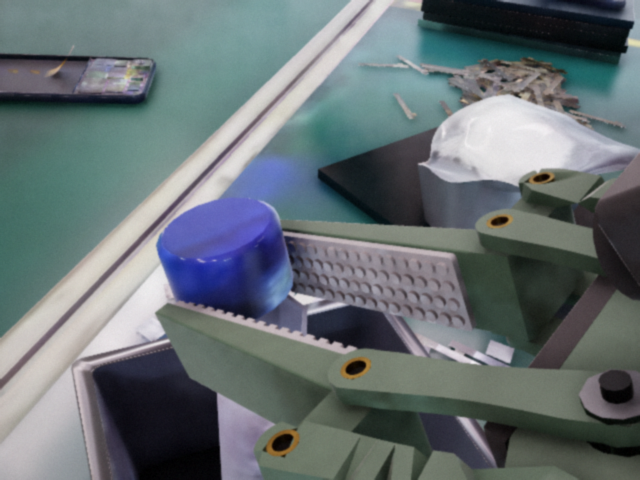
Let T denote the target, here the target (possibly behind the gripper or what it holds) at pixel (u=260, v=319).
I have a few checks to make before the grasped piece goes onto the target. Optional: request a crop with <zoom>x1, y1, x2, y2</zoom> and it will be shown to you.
<zoom>90, 140, 370, 420</zoom>
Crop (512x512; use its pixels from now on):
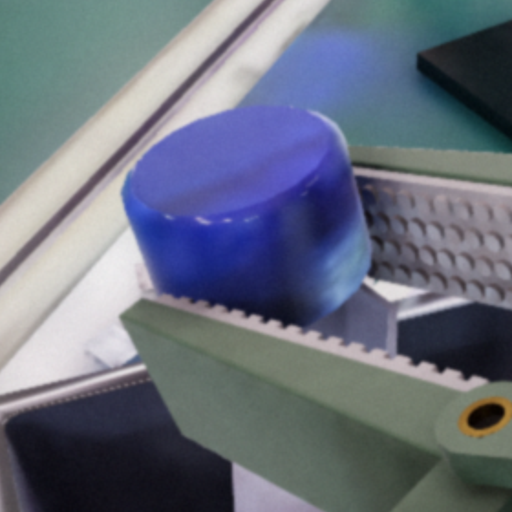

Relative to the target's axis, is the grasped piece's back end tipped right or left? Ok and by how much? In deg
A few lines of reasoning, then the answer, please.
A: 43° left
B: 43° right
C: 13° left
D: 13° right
Bottom at (265, 271)
20 mm back along its center line: (233, 166)
If it were straight, that would be at (262, 170)
The difference has a component of 29.7 px left
At about 6.76 px/mm, that's 29.7 / 6.76 = 4.4 mm
Its back end leans asin(4.4 / 20) = 13° that way, so its bottom points right
Final answer: C

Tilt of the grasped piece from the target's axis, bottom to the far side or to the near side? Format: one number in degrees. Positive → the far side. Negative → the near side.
-5

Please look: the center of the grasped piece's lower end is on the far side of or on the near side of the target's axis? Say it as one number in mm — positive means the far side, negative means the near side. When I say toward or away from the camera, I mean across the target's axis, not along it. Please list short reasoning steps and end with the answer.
Bottom at (265, 271), target at (310, 328)
Gap along the axis ≈ 4.1 mm
Pushed straight on, it lands at (266, 291)
Its miss has a component of 38.1 px to the far side
Scale that way ≈ 4.32 px/mm
Offset = 38.1 / 4.32 = 8.8 mm
Final answer: 8.8
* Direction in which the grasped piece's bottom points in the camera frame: [0.18, 0.83, 0.53]
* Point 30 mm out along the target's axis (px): (310, 172)
